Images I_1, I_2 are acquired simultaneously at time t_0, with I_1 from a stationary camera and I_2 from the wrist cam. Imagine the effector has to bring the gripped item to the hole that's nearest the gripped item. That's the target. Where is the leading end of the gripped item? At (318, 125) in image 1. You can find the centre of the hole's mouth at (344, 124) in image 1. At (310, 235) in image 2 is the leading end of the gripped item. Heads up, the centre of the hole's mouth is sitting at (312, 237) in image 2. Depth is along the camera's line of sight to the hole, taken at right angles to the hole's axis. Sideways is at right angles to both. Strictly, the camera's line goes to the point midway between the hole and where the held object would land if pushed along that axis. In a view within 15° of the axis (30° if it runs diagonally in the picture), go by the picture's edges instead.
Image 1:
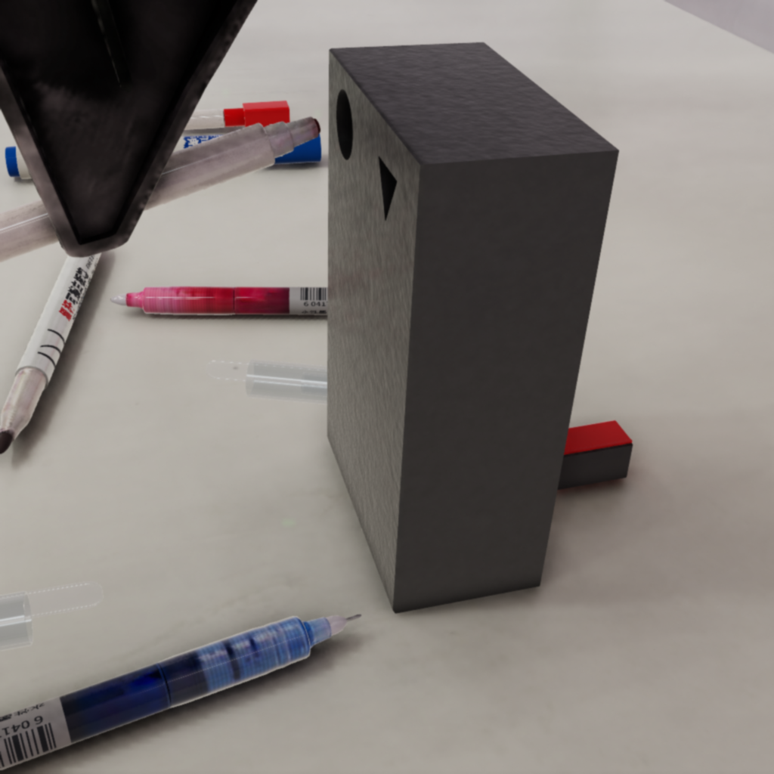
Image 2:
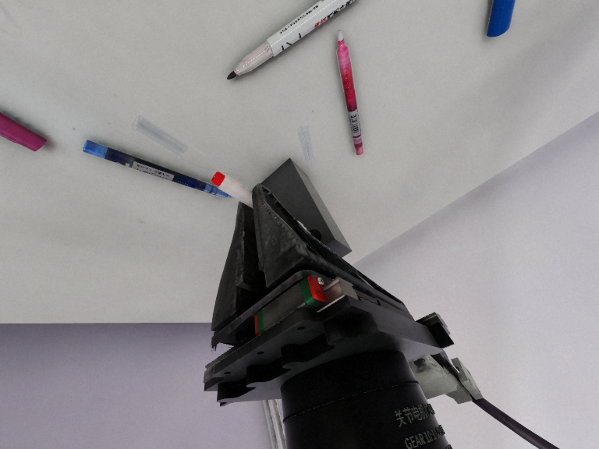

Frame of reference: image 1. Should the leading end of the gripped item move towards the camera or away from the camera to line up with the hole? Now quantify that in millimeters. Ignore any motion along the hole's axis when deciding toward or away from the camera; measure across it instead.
towards, 0.5 mm

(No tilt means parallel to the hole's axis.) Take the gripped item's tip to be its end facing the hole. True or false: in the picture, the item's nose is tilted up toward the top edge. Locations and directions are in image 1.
True

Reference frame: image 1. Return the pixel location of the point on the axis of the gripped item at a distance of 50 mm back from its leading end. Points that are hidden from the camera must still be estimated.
(104, 201)

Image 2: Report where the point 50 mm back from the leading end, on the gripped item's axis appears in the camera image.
(260, 205)

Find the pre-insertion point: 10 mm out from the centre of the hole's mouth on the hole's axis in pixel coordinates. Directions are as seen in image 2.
(306, 234)

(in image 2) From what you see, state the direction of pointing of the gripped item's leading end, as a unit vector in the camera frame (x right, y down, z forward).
[0.69, 0.44, 0.57]

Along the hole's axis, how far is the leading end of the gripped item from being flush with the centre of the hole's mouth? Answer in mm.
5.8 mm

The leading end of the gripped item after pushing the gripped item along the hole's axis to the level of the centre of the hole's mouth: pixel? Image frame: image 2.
(313, 237)

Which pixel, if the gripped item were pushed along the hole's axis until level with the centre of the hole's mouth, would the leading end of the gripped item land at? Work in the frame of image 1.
(343, 123)
